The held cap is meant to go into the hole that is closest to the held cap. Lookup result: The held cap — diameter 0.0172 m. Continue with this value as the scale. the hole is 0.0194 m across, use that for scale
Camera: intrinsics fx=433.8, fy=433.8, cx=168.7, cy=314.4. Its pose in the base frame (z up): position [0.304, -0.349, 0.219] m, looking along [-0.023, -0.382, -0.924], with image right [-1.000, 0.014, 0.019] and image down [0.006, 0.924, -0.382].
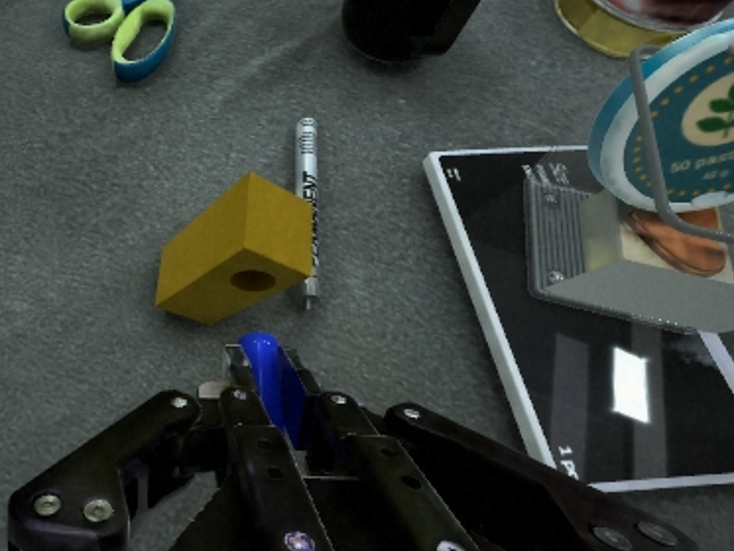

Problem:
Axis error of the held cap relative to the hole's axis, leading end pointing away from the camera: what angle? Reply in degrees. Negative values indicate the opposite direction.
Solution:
10

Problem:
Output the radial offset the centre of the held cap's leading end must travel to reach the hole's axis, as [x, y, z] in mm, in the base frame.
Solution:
[4.3, -0.6, 6.4]

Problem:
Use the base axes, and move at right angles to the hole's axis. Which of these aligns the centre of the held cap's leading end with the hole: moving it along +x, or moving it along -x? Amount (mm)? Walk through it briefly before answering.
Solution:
Move right ≈ -3.1 mm, along [-0.97, 0.14, 0.18]
Move farther from the camera ≈ -7.1 mm, along [-0.18, 0.02, -0.98]
x: -3.1 × -0.97 + -7.1 × -0.18 = 4.3 mm
=> +x, 4.3 mm

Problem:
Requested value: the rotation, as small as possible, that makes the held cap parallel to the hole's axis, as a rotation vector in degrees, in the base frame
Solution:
[-11, 2, -4]

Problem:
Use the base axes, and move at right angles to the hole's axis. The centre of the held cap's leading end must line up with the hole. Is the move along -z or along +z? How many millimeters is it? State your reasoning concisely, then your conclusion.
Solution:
Move right ≈ -3.1 mm, along [-0.97, 0.14, 0.18]
Move farther from the camera ≈ -7.1 mm, along [-0.18, 0.02, -0.98]
z: -3.1 × 0.18 + -7.1 × -0.98 = 6.4 mm
=> +z, 6.4 mm

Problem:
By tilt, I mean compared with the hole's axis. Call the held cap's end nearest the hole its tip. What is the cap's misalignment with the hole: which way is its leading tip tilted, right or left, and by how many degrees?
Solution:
Left, 6 degrees

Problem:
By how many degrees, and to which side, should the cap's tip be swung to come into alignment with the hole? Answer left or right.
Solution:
6 degrees, right

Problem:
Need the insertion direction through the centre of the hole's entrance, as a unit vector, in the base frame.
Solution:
[-0.14, -0.99, 0.00]

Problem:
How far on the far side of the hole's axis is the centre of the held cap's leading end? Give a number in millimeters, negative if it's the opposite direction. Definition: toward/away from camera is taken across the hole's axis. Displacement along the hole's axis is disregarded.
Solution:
7.1

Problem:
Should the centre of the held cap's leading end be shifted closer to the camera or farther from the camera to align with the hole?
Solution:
closer

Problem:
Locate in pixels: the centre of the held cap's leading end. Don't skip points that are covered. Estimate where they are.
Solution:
(257,342)

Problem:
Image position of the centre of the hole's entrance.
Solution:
(252,281)

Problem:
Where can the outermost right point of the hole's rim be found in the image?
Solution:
(276,282)

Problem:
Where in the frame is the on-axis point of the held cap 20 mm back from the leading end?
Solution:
(260,386)

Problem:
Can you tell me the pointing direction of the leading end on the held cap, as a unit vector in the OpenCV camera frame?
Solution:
[0.05, -0.83, 0.55]

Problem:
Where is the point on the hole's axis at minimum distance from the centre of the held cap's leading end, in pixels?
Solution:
(249,335)

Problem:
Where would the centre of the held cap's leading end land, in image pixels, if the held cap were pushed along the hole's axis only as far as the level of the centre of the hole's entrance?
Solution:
(259,289)
